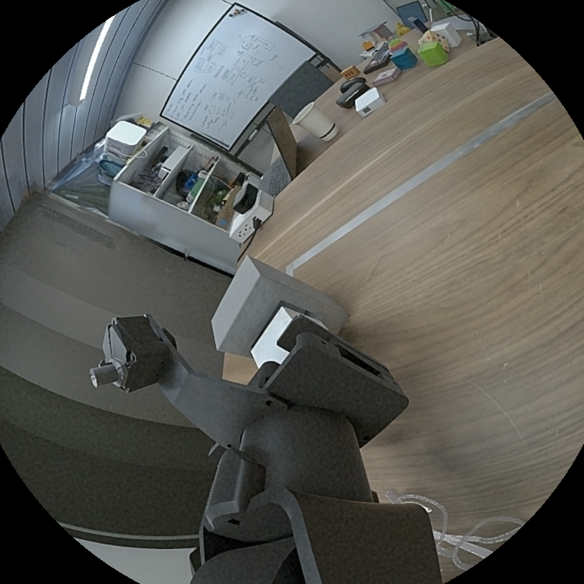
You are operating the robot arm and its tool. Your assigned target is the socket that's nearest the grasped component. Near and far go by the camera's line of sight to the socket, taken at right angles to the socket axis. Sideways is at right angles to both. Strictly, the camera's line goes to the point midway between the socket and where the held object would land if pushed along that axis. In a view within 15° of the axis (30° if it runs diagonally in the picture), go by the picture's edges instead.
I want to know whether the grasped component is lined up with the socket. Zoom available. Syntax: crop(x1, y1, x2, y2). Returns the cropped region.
crop(200, 260, 370, 430)
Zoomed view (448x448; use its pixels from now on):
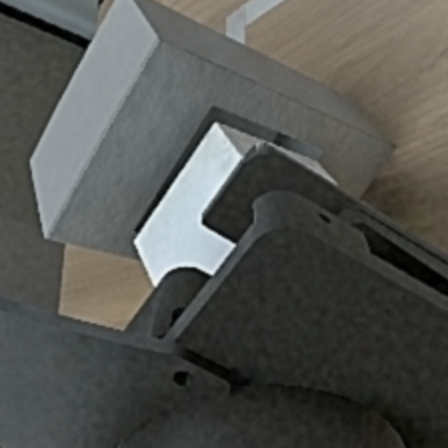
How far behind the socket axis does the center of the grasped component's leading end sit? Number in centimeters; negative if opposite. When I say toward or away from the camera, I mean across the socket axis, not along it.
-0.5
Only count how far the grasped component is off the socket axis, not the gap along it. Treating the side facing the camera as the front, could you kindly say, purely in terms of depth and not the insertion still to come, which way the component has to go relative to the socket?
Toward the back
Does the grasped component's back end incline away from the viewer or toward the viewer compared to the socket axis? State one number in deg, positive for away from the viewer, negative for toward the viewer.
3.5
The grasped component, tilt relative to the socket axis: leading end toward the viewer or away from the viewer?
toward
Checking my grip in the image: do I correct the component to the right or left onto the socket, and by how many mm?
Right, 3 mm
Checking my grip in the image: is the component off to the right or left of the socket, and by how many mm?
Left, 3 mm
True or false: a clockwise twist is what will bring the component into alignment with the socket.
False
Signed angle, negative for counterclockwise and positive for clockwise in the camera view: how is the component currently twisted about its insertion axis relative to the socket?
1.7°
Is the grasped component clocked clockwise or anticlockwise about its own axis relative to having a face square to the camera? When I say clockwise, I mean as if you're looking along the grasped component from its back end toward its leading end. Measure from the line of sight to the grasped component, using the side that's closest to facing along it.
anticlockwise
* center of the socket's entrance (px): (231, 190)
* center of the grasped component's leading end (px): (227, 199)
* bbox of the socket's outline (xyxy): [133, 105, 323, 257]
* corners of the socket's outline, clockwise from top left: (212, 105), (323, 150), (246, 257), (133, 231)
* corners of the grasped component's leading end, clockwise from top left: (214, 120), (316, 160), (238, 262), (132, 240)
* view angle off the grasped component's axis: 48.6°
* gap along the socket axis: 0.8 cm
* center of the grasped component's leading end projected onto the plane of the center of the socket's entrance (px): (219, 187)
